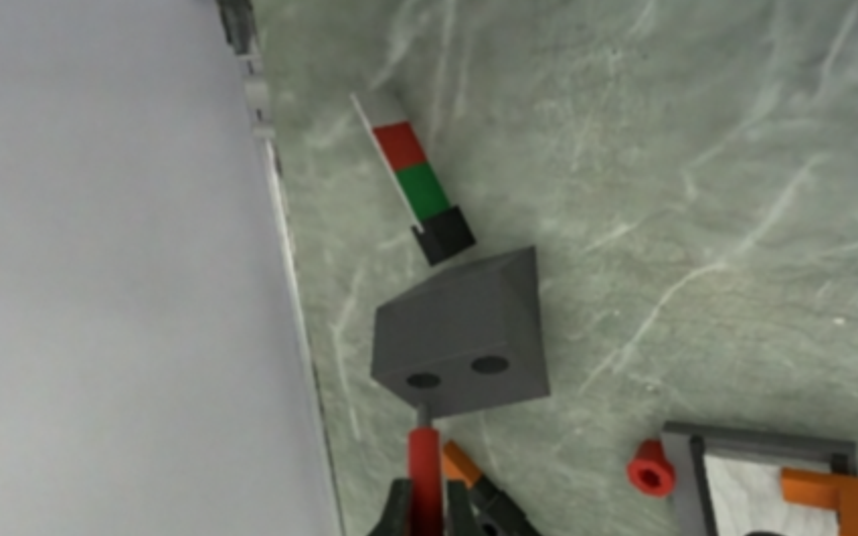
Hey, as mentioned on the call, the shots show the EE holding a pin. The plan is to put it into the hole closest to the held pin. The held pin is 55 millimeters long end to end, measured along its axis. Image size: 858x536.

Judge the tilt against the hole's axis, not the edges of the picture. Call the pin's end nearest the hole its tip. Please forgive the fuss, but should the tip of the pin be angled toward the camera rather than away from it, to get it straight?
Yes
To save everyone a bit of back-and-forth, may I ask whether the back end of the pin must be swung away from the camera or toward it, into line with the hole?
Away
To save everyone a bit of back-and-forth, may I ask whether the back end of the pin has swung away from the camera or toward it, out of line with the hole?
Toward
